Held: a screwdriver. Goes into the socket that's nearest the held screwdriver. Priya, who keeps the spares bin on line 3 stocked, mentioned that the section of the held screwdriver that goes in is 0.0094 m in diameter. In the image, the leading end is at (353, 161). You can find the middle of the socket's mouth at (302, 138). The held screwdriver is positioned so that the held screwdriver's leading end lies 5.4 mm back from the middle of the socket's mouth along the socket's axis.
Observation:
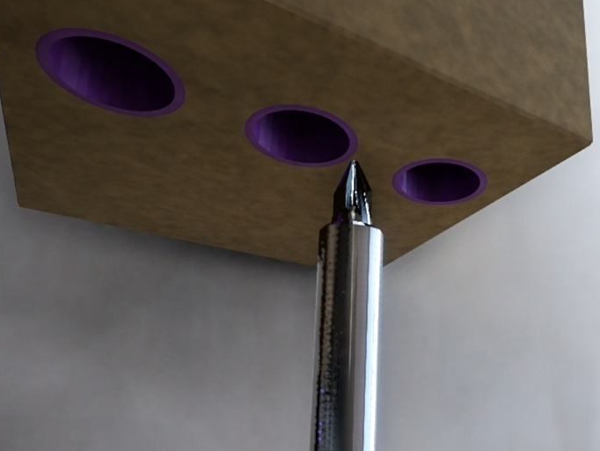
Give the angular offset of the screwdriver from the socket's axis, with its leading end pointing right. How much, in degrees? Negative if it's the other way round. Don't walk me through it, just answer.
-1
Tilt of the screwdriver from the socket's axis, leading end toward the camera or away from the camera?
toward
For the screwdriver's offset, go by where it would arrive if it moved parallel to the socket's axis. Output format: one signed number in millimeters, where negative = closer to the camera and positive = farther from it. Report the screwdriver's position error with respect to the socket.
-4.3
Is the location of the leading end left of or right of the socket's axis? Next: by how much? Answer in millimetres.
right, 8.0 mm
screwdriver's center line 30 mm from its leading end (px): (346, 358)
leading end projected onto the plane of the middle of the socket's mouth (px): (355, 130)
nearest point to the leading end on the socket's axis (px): (300, 169)
